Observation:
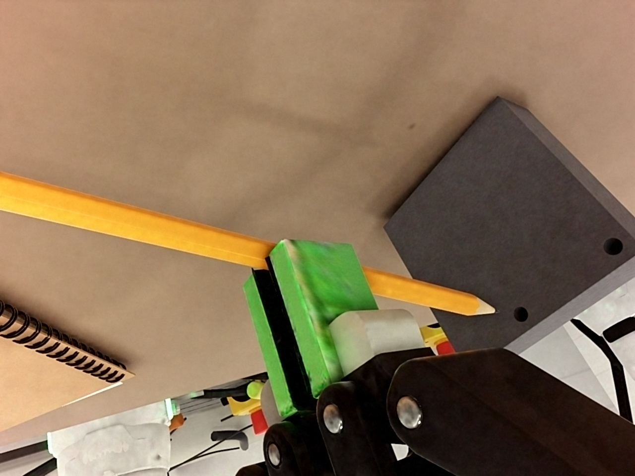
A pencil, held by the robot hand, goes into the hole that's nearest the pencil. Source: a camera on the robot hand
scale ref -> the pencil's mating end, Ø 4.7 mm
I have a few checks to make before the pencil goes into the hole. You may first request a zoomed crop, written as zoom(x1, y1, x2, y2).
zoom(420, 230, 560, 370)
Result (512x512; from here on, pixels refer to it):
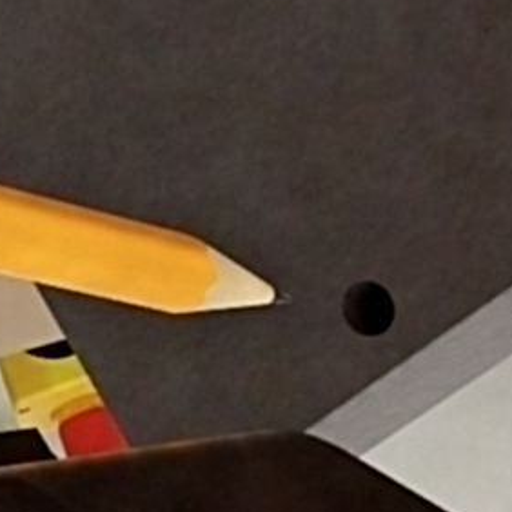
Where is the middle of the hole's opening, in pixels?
[367, 308]
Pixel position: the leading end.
[292, 300]
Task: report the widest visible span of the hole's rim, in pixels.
57
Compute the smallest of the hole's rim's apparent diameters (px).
51
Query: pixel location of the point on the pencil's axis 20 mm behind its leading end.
[153, 266]
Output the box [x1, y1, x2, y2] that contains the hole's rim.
[342, 281, 394, 336]
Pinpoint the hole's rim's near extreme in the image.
[394, 307]
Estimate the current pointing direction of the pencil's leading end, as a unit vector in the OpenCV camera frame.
[0.84, 0.24, 0.49]
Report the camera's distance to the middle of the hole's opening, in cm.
20.2 cm
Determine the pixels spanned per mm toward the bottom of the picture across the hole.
9.4
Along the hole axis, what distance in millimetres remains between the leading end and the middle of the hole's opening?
21.1 mm
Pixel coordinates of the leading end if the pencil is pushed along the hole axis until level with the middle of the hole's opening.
[402, 294]
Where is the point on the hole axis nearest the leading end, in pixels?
[257, 315]
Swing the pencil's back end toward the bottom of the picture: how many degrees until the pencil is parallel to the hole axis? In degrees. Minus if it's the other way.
11.1
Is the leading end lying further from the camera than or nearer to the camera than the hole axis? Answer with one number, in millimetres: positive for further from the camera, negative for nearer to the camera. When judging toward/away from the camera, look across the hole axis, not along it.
-4.1
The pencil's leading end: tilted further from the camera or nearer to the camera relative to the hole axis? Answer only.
Nearer
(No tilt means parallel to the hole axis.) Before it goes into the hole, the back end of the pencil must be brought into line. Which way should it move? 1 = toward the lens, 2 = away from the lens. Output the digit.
1
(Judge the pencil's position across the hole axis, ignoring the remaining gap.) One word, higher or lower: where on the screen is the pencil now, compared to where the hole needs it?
higher
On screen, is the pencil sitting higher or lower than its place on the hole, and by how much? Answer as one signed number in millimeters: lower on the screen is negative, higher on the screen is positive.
+1.3 mm
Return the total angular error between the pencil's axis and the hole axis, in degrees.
12.2
